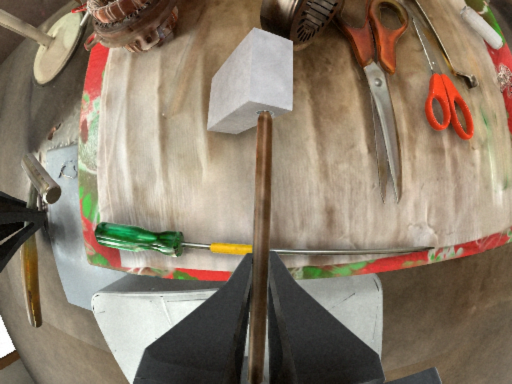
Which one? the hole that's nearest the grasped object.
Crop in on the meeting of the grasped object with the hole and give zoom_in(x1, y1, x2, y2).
zoom_in(230, 60, 330, 160)
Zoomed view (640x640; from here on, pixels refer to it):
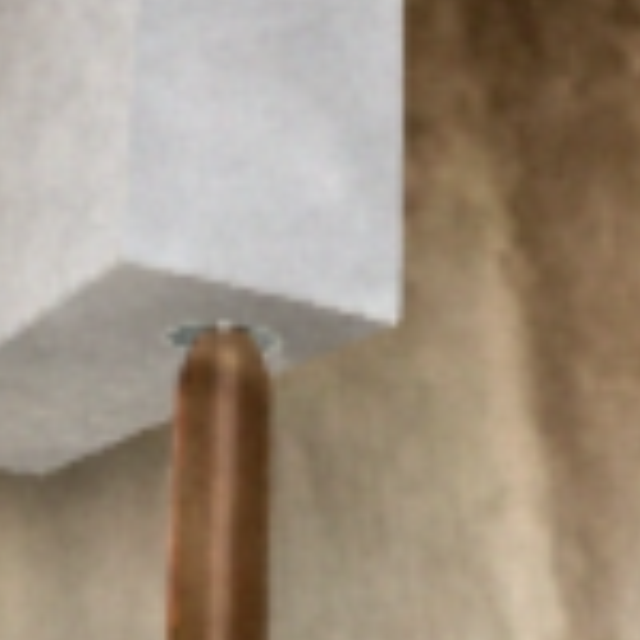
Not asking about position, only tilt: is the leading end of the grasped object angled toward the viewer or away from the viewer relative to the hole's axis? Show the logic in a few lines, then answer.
If it were straight, the grasped object would be seen about 73° from end-on
It's seen about 58° from end-on
Its tail end leans 73 - 58 = 15° toward the viewer, so its leading end points away from the viewer
=> away
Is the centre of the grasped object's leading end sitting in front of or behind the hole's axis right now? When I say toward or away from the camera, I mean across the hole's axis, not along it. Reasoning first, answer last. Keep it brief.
Leading end at [225, 346], hole at [222, 340]
Gap along the axis ≈ 3.0 mm
Pushed straight in, it lands at [226, 315]
Its miss has a component of 24.6 px toward the viewer
Scale that way ≈ 3.15 px/mm
Offset = 24.6 / 3.15 = 7.8 mm
=> in front
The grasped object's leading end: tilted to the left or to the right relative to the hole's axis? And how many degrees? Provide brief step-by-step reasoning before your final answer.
Leading end at [225, 346]
20 mm back along its center line: [219, 539]
If it were straight, that would be at [214, 555]
The difference has a component of 3.6 px to the right
At about 11.23 px/mm, that's 3.6 / 11.23 = 0.3 mm
Its tail end leans asin(0.3 / 20) = 1° that way, so its leading end points to the left
=> left, 1 degree
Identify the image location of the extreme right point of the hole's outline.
[277, 343]
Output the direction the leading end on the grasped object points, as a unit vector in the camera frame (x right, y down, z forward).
[0.04, -0.98, 0.22]
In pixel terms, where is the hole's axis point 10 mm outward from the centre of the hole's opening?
[217, 437]
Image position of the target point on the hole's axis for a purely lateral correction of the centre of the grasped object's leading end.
[221, 369]
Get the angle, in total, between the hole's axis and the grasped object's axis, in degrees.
15 degrees
